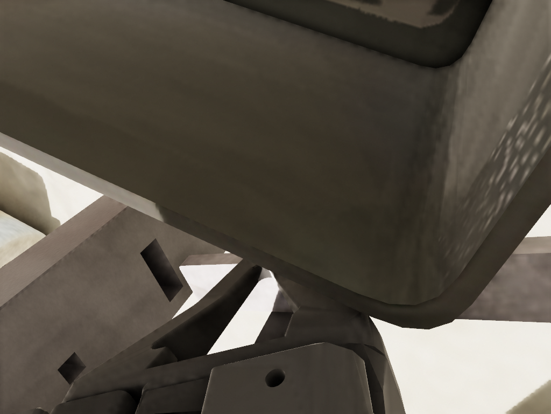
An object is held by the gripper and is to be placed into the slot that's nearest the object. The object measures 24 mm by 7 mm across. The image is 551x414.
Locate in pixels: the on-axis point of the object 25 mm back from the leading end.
[242, 282]

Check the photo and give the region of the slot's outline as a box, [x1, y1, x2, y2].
[140, 238, 183, 302]

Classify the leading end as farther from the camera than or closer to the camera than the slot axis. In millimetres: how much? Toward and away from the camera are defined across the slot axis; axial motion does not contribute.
2.4 mm farther

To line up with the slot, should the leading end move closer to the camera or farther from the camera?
closer

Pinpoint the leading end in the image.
[195, 282]

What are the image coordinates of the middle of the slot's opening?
[162, 270]

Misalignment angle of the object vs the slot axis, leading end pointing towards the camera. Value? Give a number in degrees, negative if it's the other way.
-1

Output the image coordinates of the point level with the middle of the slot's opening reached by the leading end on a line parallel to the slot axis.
[166, 282]

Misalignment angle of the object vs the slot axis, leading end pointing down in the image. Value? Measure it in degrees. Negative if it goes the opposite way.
0

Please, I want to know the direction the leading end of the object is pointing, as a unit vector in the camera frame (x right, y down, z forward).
[-0.85, 0.10, 0.52]
